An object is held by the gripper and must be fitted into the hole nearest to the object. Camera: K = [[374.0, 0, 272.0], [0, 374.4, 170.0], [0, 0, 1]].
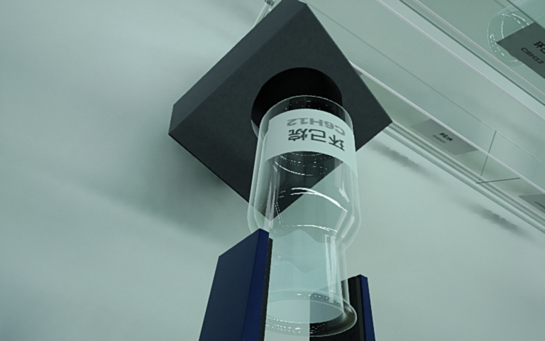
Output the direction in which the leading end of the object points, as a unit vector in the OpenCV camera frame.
[0.08, -0.76, 0.65]
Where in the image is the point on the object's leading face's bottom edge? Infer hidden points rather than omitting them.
[304, 160]
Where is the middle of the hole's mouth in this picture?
[298, 115]
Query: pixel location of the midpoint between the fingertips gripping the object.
[293, 269]
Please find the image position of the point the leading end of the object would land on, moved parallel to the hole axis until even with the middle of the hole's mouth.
[300, 120]
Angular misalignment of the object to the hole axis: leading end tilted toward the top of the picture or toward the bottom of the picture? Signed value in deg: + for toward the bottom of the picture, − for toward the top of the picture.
-21
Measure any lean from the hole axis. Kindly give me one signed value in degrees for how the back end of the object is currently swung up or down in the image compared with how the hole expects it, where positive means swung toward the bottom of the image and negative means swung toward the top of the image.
+21°
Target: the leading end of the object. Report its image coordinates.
[306, 129]
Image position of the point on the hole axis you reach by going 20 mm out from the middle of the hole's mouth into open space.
[308, 130]
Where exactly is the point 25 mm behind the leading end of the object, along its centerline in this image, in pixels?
[304, 169]
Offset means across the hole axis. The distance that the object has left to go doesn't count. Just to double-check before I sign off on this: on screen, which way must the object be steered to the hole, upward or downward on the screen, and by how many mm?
Upward, 3.1 mm
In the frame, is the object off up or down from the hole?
down
